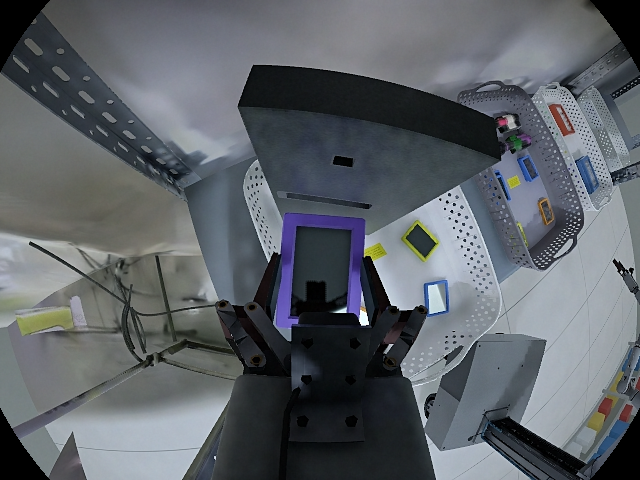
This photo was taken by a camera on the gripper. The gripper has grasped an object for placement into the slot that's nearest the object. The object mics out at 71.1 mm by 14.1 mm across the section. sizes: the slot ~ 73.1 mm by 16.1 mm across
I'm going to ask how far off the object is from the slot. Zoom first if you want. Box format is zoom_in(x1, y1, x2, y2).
zoom_in(220, 150, 400, 330)
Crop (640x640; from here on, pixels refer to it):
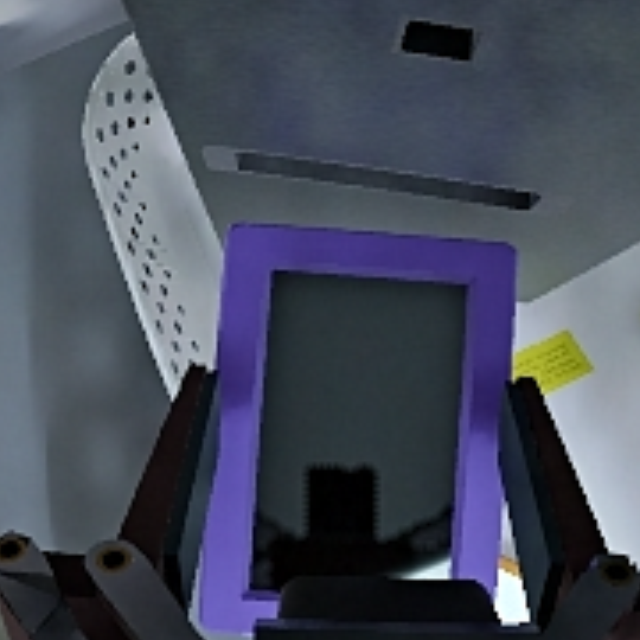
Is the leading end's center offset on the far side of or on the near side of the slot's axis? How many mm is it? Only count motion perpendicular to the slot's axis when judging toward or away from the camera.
Hard to tell from this view: probably between 6.0 mm to the far side and 19.0 mm to the far side. I'd look again from closer, or from another side.
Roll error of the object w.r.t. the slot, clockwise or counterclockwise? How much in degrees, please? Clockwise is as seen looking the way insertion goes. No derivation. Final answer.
2° counterclockwise
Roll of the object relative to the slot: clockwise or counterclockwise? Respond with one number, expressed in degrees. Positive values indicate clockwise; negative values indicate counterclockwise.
-2
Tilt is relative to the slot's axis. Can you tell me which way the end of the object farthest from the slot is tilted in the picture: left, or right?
Right
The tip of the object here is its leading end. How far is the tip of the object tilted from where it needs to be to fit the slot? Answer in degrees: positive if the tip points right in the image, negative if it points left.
-3°
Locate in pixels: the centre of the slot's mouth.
[388, 181]
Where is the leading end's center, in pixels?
[372, 234]
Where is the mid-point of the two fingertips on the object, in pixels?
[360, 392]
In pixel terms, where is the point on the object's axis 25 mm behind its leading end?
[366, 335]
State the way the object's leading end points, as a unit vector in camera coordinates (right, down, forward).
[0.07, -0.99, 0.11]
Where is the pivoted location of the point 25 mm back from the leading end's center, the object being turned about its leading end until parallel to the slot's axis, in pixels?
[360, 335]
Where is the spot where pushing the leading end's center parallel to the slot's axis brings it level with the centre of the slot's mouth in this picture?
[378, 189]
